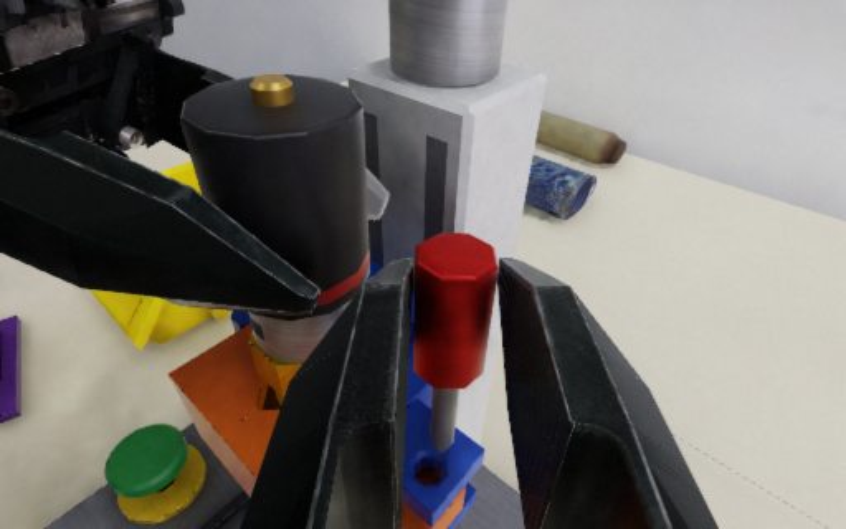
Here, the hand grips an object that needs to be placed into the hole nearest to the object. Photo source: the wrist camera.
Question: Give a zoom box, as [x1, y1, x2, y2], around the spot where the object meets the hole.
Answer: [350, 330, 520, 500]
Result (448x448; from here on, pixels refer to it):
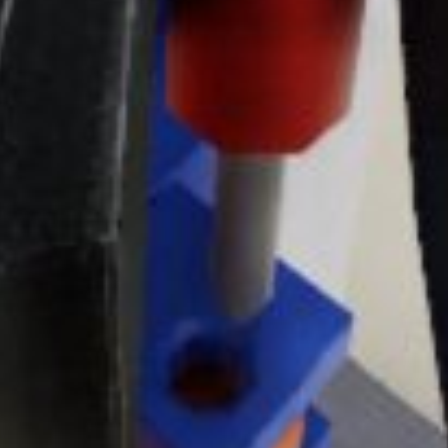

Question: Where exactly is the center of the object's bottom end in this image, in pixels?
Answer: [238, 314]

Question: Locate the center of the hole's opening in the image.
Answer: [206, 366]

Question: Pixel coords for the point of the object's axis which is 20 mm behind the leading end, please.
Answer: [248, 187]

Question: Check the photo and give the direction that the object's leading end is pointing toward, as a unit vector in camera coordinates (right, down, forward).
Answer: [-0.02, 0.80, 0.59]

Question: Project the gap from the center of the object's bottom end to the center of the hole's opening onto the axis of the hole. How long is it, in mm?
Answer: 1.2 mm

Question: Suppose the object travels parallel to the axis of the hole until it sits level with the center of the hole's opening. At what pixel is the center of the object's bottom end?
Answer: [237, 320]

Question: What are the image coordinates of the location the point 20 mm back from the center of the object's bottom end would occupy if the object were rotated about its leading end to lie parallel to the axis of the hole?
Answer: [248, 197]

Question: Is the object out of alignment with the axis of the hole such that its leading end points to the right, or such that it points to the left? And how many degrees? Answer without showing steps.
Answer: 0°

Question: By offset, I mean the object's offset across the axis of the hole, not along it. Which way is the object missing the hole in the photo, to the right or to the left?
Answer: It's missing it to the right.

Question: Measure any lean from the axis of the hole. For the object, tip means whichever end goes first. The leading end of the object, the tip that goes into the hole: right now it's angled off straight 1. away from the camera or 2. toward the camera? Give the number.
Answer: 2

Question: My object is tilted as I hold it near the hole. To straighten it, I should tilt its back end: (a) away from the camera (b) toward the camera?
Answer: b

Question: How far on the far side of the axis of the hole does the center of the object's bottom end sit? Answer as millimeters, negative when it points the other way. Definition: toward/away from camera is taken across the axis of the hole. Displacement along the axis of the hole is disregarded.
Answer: 4.9

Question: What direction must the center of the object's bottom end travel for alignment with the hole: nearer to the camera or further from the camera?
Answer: Nearer

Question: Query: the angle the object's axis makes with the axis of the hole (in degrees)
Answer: 3
